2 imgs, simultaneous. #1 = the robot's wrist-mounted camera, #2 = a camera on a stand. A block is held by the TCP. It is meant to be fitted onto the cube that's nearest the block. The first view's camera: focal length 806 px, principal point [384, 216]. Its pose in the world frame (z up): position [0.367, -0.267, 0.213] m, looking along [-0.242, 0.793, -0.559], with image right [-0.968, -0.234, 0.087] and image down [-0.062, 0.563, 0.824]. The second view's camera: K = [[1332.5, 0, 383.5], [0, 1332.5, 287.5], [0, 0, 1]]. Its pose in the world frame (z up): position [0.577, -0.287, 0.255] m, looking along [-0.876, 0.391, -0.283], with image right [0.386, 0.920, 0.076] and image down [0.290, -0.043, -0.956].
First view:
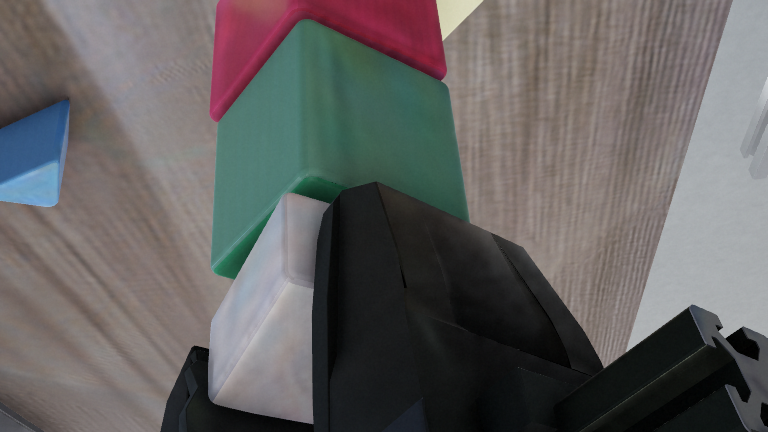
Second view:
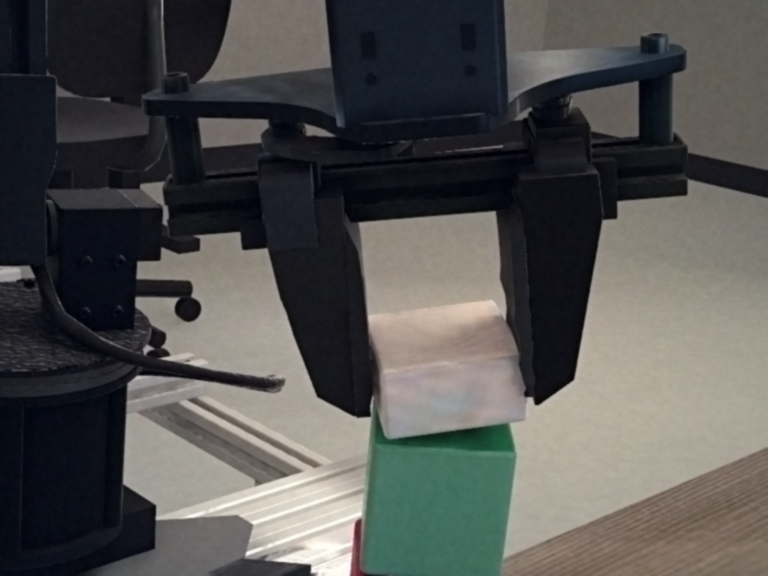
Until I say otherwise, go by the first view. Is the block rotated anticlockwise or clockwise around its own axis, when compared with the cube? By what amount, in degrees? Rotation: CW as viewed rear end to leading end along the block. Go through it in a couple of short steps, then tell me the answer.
Across its leading end, its midline runs from [243, 257] to [433, 306]
Matched to the cube, that would run from [250, 247] to [425, 314]
So it's rolled about 8° anticlockwise
Answer: 8° anticlockwise
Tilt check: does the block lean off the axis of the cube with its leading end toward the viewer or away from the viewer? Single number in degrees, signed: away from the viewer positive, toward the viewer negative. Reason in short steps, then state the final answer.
If it were straight, the block would be seen about 60° from end-on
It's seen about 50° from end-on
Its rear end leans 60 - 50 = 10° toward the viewer, so its leading end points away from the viewer
Answer: 10
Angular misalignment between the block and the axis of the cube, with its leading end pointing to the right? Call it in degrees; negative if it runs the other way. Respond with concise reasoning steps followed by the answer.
Leading end at [343, 283]
10 mm back along its center line: [347, 338]
If it were straight, that would be at [347, 345]
The difference has a component of 0.5 px to the right
At about 7.26 px/mm, that's 0.5 / 7.26 = 0.1 mm
Its rear end leans asin(0.1 / 10) = 1° that way, so its leading end points to the left
Answer: -1
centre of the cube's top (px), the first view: [340, 254]
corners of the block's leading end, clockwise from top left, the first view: [283, 186], [483, 245], [389, 358], [209, 318]
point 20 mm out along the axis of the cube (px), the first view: [348, 380]
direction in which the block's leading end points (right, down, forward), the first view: [-0.09, -0.71, 0.70]
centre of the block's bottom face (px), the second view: [443, 398]
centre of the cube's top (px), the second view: [442, 420]
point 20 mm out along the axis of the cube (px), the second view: [451, 330]
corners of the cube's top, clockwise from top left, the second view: [373, 390], [506, 399], [518, 454], [371, 443]
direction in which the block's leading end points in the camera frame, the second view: [0.08, 0.92, 0.38]
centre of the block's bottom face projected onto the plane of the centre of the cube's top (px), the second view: [441, 420]
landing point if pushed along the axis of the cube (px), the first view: [341, 254]
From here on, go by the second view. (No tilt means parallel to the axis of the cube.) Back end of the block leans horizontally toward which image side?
Left
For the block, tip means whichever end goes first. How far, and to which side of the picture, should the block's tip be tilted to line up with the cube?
8° to the left
